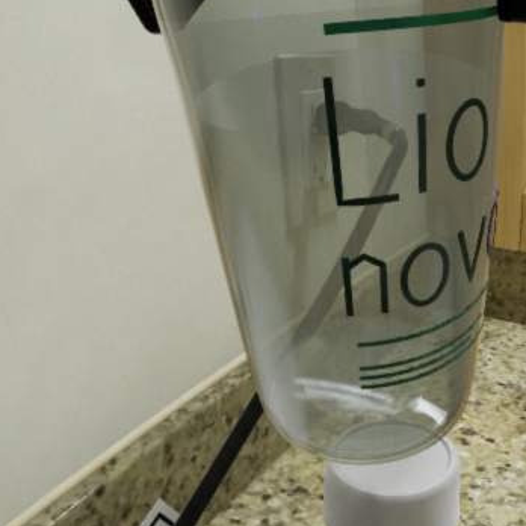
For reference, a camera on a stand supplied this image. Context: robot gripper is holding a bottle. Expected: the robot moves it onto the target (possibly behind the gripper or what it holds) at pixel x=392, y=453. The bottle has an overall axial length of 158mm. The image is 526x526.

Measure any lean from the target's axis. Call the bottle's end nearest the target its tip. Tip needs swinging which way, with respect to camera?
Toward the camera.
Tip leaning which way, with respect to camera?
Away from the camera.
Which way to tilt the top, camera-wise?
Away from the camera.
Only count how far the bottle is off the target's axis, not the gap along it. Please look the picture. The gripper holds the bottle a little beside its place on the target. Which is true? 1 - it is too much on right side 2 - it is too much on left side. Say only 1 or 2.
2
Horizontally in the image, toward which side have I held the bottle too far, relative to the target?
The left.
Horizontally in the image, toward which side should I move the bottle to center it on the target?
The right.
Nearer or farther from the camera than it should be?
farther
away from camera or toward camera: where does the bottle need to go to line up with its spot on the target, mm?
toward camera, 17.2 mm
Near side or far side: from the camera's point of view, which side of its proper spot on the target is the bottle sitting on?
Far side
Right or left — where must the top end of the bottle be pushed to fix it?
It must be pushed to the right.
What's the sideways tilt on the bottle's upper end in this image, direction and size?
Left, 2°
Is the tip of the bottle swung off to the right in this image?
Yes.
